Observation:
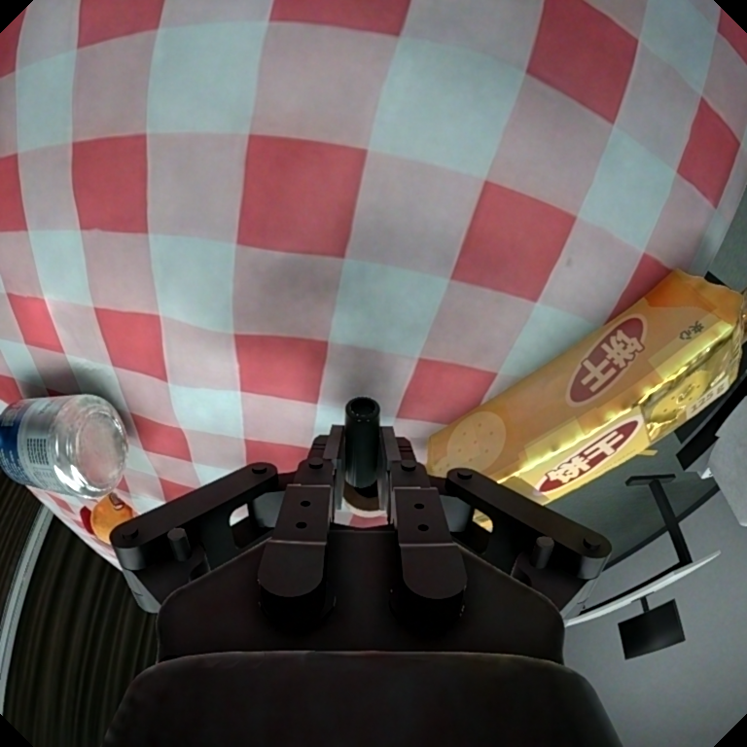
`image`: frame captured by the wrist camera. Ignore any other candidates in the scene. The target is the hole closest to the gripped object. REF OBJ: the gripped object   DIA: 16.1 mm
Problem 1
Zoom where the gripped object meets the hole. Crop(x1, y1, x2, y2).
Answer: crop(280, 380, 440, 540)
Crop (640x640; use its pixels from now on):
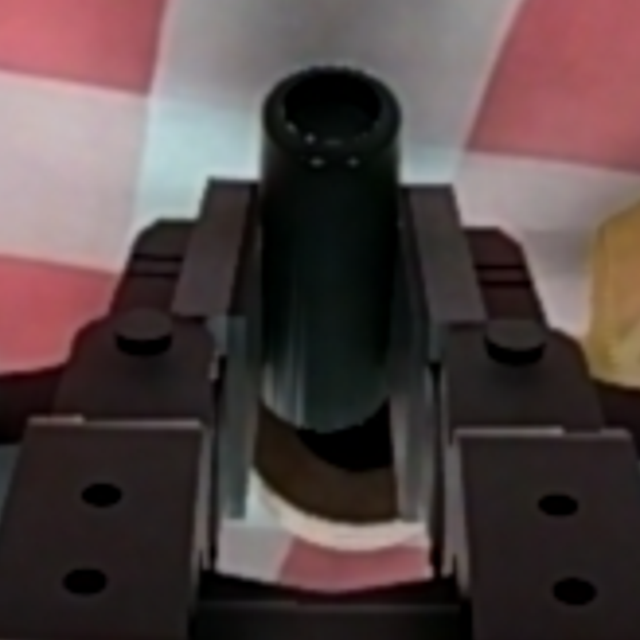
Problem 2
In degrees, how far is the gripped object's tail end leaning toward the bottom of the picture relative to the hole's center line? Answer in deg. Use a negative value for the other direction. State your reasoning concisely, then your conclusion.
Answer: Leading end at [324, 376]
30 mm back along its center line: [329, 204]
If it were straight, that would be at [327, 293]
The difference has a component of 96.5 px toward the top of the picture
At about 9.16 px/mm, that's 96.5 / 9.16 = 10.5 mm
Its tail end leans asin(10.5 / 30) = 20° that way, so its leading end points toward the bottom of the picture
Answer: -20
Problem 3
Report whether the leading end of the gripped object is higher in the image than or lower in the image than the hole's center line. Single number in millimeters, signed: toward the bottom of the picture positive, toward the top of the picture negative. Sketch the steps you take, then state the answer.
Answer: Leading end at [324, 376], hole at [360, 404]
Gap along the axis ≈ 15.2 mm
Pushed straight in, it lands at [323, 408]
Its miss has a component of 5.0 px toward the bottom of the picture
Scale that way ≈ 7.39 px/mm
Offset = 5.0 / 7.39 = 0.7 mm
Answer: 0.7
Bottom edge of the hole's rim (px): [359, 471]
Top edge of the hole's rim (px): [360, 338]
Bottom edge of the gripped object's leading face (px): [323, 432]
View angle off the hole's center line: 15 deg
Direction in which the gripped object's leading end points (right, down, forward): [-0.04, 0.80, 0.60]
